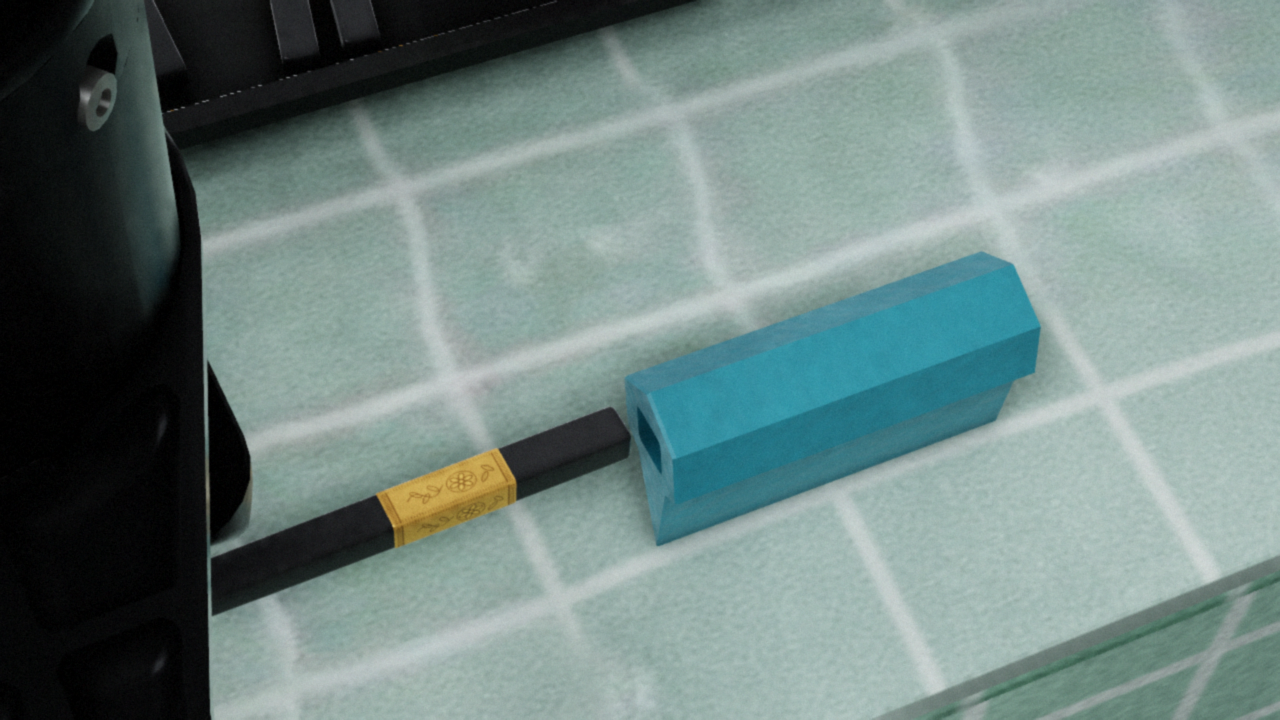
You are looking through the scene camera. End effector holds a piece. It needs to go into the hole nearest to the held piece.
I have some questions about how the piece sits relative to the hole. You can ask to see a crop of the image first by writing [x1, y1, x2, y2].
[440, 260, 720, 540]
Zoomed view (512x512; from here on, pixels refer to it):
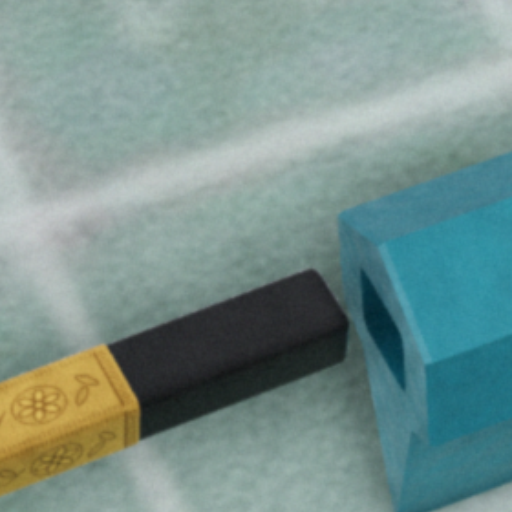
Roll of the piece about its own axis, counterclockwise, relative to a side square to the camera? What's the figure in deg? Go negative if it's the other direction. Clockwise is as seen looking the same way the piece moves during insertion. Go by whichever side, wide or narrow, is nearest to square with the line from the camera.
33
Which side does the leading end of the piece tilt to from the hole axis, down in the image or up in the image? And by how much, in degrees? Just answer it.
1 degree up
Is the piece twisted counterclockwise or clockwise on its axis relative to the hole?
Clockwise
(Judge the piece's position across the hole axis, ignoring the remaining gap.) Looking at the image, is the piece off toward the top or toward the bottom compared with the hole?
It's off toward the top of the image.
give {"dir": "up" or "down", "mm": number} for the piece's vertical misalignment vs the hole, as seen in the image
{"dir": "up", "mm": 2.5}
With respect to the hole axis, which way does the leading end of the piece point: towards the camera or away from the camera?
Away
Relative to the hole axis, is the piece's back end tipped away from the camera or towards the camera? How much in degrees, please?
5 degrees towards
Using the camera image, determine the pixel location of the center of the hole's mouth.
[383, 330]
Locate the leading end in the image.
[334, 312]
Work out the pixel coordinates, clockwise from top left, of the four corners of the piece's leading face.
[317, 260], [355, 321], [351, 364], [314, 303]
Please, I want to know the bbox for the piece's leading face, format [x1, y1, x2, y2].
[314, 260, 355, 364]
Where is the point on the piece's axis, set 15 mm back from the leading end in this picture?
[157, 379]
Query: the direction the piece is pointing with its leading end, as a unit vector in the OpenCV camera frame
[0.89, -0.33, 0.32]
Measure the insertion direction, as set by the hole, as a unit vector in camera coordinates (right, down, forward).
[0.92, -0.32, 0.24]
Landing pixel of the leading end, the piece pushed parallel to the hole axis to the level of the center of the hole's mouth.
[374, 298]
